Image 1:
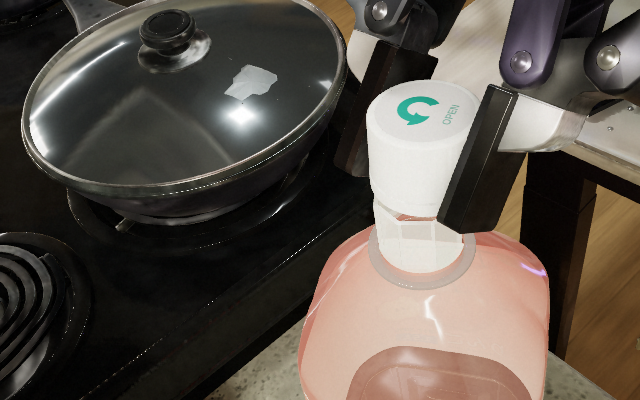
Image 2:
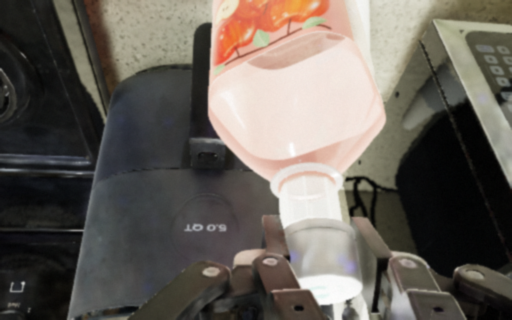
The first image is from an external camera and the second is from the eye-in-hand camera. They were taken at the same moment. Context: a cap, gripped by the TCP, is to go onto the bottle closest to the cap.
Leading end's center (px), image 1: (425, 177)
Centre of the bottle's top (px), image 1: (417, 192)
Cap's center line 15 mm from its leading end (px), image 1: (425, 135)
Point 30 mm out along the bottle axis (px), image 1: (411, 110)
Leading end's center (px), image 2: (316, 236)
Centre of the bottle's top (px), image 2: (311, 230)
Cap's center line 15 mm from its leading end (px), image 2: (320, 271)
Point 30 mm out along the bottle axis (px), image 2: (320, 302)
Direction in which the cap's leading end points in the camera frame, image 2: [-0.01, -0.77, 0.64]
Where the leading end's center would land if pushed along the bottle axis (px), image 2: (315, 227)
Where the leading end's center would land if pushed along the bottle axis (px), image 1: (426, 188)
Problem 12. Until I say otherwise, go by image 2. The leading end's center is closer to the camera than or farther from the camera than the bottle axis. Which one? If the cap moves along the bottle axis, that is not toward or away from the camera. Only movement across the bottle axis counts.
Closer
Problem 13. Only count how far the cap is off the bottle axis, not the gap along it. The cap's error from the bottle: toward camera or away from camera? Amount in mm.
Toward camera, 2 mm.
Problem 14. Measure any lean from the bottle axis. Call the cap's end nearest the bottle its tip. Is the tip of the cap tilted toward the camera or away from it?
away
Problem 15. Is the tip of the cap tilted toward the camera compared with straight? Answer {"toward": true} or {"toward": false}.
{"toward": false}
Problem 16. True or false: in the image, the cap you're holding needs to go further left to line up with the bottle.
True
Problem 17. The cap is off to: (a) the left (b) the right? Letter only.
b
